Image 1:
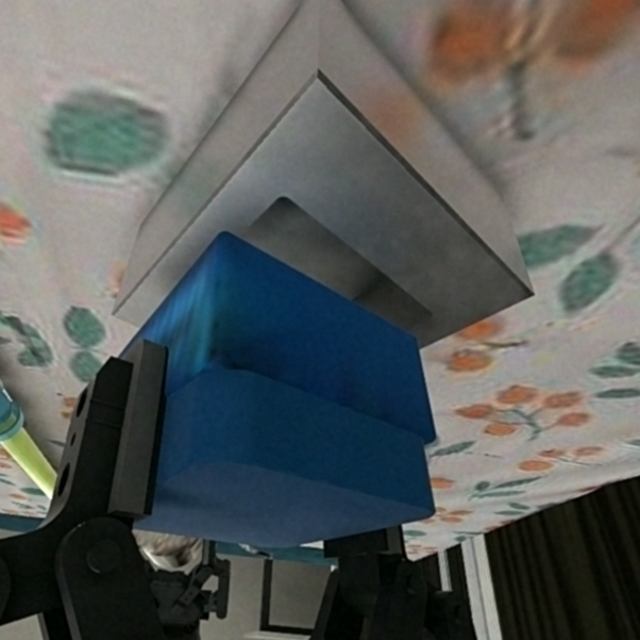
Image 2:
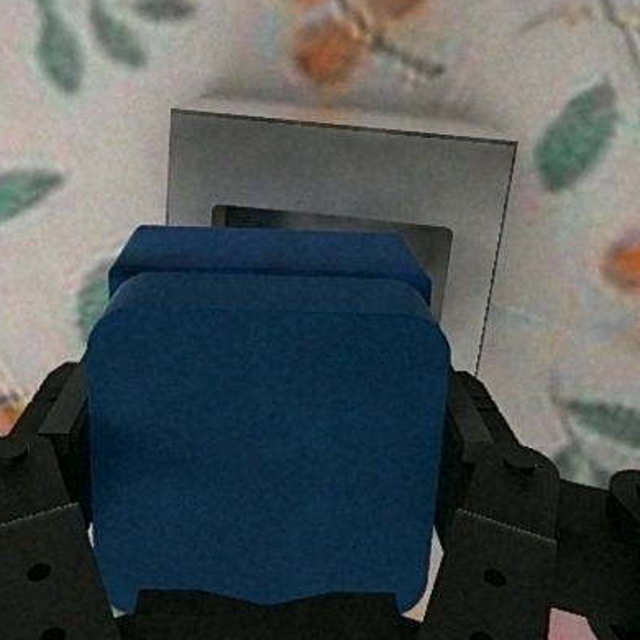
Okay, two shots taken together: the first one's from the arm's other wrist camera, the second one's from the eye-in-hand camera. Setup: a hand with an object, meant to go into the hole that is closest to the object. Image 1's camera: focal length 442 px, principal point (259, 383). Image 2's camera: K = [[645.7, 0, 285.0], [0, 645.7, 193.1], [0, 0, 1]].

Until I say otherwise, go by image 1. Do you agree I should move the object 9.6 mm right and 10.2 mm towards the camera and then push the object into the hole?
Not yet. That move goes the wrong way. Swing the object's rear end 4° left, pivoting on its leading end. Turn it 3° clockwise, as seen from its rear end. Shift the object 9.6 mm right and 10.2 mm away from the camera. Then guide it straight in.
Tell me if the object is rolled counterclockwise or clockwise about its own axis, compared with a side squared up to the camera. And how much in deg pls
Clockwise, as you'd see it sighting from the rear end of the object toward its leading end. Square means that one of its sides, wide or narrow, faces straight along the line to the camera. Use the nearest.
Clockwise, 35°
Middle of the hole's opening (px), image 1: (292, 315)
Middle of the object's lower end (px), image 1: (259, 347)
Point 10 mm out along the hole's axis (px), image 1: (291, 339)
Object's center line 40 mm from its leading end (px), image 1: (256, 482)
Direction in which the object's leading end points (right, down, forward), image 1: [0.01, -0.87, 0.49]
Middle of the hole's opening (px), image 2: (321, 325)
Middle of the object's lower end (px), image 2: (266, 348)
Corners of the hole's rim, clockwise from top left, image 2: (212, 202), (455, 227), (422, 439), (198, 415)
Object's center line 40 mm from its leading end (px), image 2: (264, 444)
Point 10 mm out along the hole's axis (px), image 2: (320, 341)
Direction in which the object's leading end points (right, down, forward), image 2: [-0.02, -0.22, 0.97]
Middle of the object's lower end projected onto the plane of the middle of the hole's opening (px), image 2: (272, 313)
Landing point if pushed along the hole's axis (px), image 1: (264, 292)
